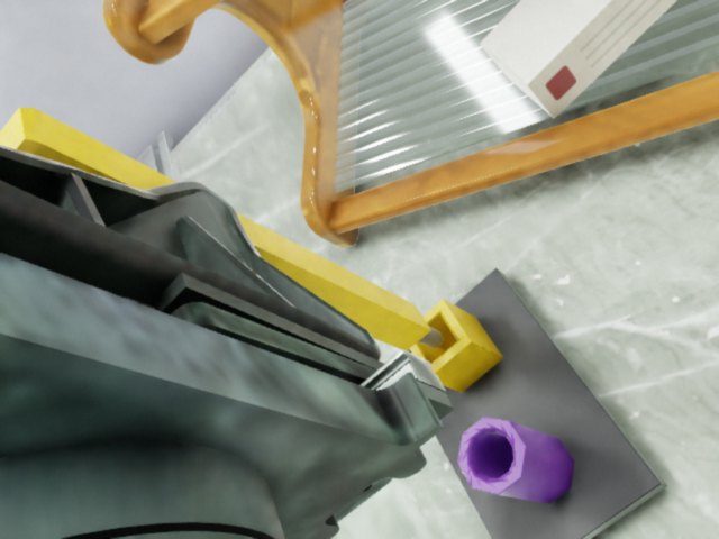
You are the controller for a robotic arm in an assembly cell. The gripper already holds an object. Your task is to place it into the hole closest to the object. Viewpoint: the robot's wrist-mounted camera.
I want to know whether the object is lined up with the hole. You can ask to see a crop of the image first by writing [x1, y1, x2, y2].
[380, 280, 500, 400]
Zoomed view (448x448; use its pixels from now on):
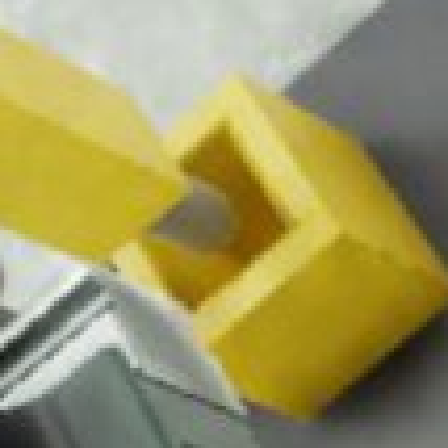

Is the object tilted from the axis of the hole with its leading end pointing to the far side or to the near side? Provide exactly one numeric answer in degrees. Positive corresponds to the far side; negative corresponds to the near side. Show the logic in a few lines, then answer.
If it were straight, the object would be seen about 35° from end-on
It's seen about 32° from end-on
Its tail end leans 35 - 32 = 3° to the near side, so its leading end points to the far side
So: +3

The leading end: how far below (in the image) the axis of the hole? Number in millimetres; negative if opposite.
+0.4

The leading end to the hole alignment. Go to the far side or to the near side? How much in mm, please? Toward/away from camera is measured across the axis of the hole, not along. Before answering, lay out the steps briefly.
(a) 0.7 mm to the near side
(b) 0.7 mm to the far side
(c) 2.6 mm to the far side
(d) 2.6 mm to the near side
Leading end at (215, 227), hole at (206, 219)
Gap along the axis ≈ 1.2 mm
Pushed straight in, it lands at (221, 230)
Its miss has a component of 18.4 px to the near side
Scale that way ≈ 7.09 px/mm
Offset = 18.4 / 7.09 = 2.6 mm
So: c

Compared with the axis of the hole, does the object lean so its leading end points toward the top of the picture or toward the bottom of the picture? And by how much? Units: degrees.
0°

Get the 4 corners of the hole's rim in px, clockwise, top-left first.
(123, 211), (225, 121), (293, 227), (186, 319)

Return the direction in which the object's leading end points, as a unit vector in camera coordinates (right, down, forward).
[0.58, 0.31, 0.75]

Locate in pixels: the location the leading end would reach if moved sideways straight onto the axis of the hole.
(200, 216)
